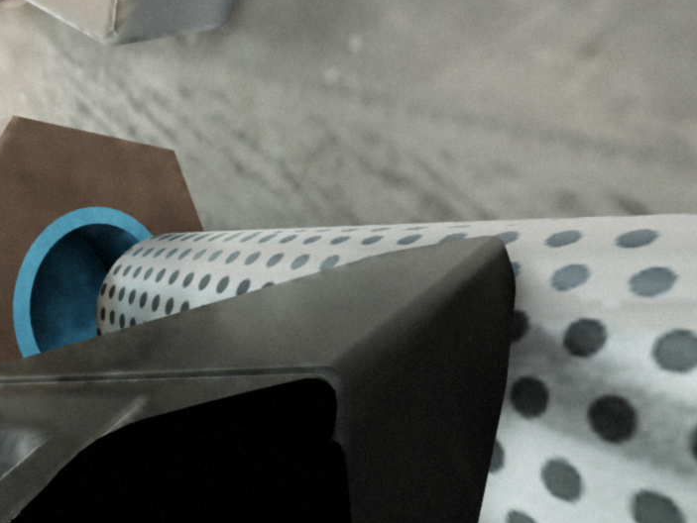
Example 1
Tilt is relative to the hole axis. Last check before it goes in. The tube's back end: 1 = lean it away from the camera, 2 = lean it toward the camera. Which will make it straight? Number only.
1
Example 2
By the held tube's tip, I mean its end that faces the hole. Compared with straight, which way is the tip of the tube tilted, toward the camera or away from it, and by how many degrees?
Away from the camera, 20°
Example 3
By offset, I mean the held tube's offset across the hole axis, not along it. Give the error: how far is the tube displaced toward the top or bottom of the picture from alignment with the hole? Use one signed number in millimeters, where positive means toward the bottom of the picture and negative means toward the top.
+1.1 mm
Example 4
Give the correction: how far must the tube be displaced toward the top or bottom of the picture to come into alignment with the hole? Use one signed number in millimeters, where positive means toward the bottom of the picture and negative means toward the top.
-1.1 mm
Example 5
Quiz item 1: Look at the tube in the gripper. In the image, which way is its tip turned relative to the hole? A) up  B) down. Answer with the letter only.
A
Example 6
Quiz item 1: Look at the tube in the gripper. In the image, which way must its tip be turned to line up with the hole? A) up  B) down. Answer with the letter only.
B
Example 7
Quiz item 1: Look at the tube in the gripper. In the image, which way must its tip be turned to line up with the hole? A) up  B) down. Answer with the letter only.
B
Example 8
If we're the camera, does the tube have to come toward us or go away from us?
toward us
